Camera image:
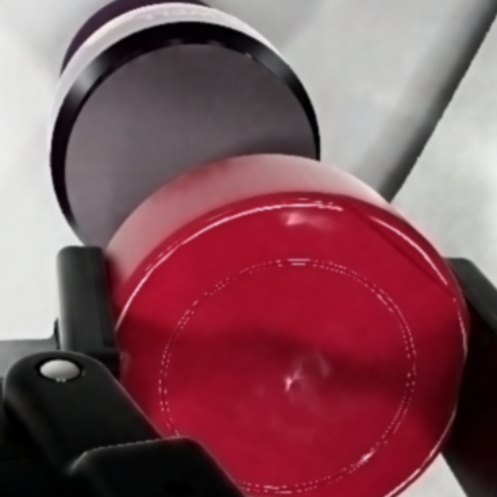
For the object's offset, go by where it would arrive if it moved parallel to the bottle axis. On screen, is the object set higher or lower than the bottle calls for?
lower
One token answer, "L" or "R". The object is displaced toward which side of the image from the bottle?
R
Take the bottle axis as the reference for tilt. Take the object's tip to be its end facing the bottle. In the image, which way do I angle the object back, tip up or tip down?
Tip down
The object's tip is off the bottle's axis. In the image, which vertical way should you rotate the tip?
Down
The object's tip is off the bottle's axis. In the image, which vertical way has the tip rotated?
Up
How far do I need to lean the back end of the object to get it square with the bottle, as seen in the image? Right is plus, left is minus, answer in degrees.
-3°
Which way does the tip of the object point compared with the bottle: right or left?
Left
